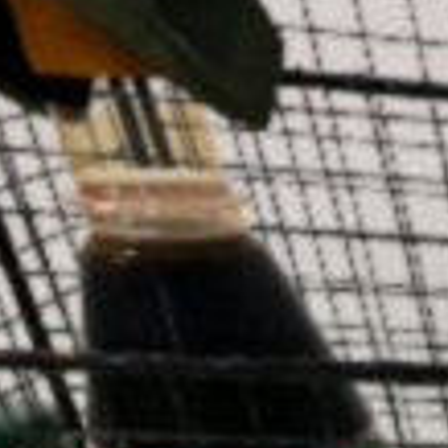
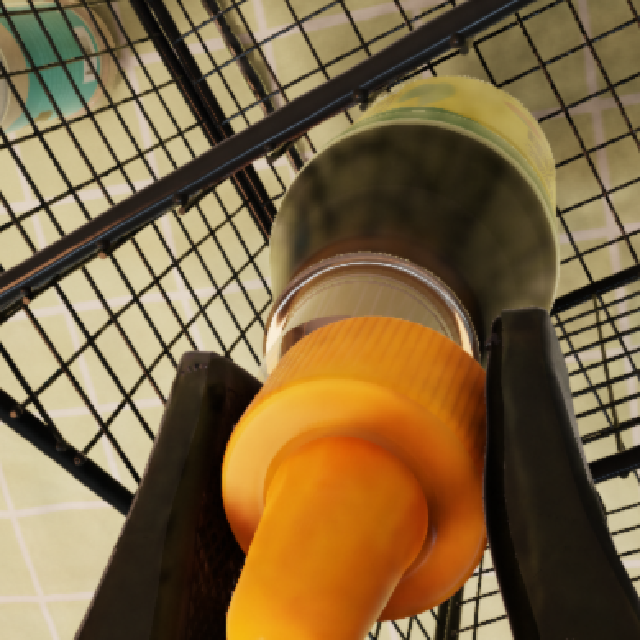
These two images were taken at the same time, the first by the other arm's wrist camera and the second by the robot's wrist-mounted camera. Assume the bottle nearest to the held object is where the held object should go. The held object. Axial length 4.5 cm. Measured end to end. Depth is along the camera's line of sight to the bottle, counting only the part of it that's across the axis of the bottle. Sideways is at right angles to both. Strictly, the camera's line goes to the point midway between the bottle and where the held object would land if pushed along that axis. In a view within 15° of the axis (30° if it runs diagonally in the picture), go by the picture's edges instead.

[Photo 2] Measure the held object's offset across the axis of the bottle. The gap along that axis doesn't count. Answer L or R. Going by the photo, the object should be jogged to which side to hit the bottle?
L

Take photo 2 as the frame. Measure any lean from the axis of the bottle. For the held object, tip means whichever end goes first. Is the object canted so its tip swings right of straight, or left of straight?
Right

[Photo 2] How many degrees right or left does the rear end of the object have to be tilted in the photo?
3° right.
